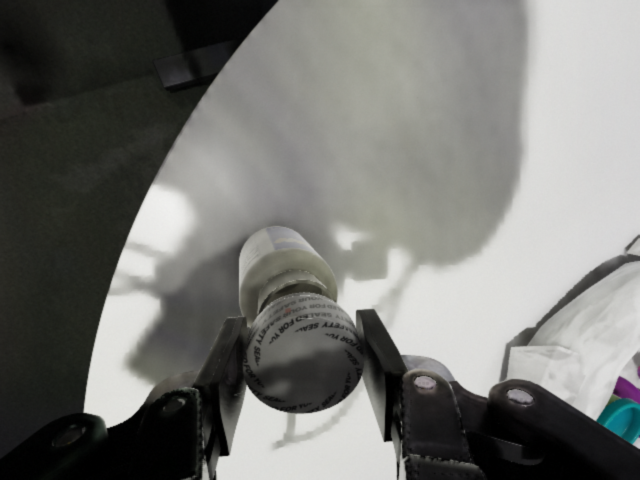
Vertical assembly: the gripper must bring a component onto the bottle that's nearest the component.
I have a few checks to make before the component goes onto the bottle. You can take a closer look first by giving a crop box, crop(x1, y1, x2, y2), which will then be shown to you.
crop(210, 250, 370, 410)
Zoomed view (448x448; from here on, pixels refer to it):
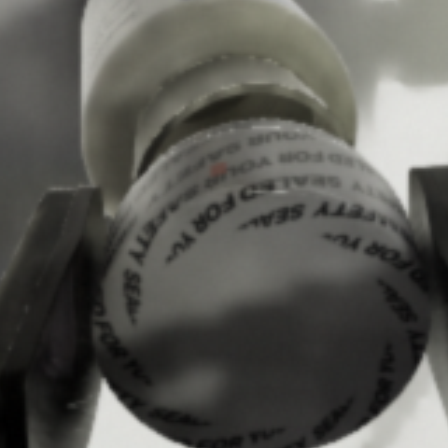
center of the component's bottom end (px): (260, 238)
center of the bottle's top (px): (249, 193)
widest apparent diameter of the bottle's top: 234 px
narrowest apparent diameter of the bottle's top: 204 px
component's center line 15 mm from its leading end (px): (263, 318)
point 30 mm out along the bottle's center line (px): (302, 322)
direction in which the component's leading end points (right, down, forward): [-0.07, -0.34, 0.94]
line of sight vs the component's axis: 37°
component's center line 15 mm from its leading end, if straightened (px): (286, 304)
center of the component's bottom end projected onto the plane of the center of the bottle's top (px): (250, 211)

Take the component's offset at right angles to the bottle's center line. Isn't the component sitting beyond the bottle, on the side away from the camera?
Yes

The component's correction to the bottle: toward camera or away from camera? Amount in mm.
Toward camera, 2.8 mm.

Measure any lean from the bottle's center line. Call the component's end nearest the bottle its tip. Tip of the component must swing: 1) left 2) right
1

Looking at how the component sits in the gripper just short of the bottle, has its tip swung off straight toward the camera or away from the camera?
Its tip has swung 3° toward the camera.

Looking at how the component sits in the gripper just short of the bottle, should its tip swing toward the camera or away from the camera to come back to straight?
Its tip should swing 3° away from the camera.
